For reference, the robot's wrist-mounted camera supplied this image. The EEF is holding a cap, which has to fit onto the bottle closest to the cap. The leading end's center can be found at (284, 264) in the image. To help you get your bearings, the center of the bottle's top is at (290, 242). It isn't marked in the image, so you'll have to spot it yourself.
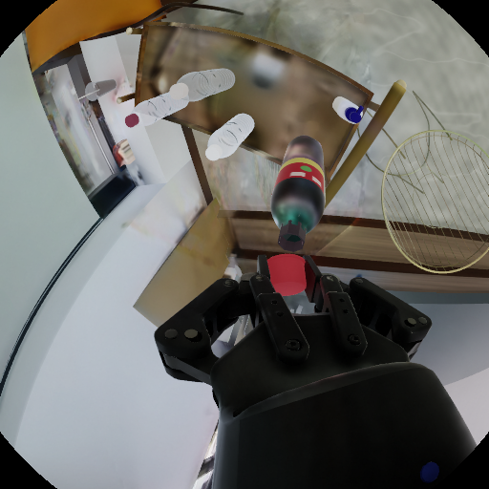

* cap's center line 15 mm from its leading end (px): (286, 282)
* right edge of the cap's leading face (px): (305, 264)
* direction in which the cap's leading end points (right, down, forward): [0.03, -0.82, 0.57]
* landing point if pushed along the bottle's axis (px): (290, 234)
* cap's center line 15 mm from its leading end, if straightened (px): (281, 280)
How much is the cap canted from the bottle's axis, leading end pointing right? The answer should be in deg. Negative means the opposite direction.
-14
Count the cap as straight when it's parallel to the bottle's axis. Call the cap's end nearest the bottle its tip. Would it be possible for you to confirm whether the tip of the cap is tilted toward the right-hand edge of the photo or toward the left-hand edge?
It is tilted toward the left-hand edge.
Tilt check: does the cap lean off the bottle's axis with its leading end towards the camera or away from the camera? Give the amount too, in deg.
7° towards
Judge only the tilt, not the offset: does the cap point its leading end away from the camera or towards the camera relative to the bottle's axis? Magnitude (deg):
7° towards
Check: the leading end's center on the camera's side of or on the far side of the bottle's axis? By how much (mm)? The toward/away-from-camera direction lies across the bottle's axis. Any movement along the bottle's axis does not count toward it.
10.0 mm to the camera's side
